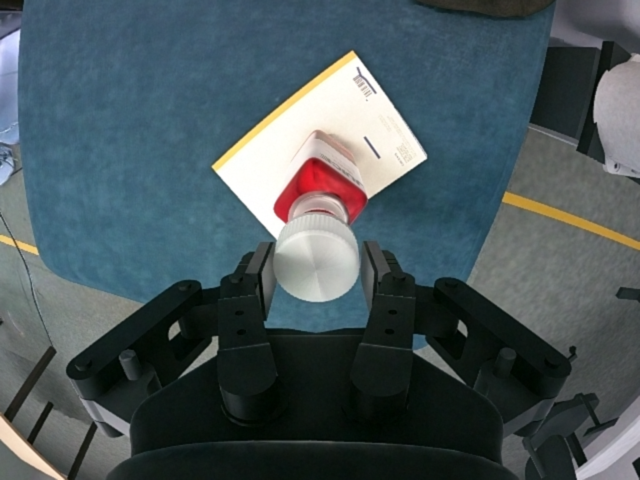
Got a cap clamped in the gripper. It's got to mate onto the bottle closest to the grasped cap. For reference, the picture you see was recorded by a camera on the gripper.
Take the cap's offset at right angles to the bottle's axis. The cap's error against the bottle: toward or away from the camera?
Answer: Toward

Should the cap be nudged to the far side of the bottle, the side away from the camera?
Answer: Yes

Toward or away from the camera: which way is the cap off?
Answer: Toward the camera
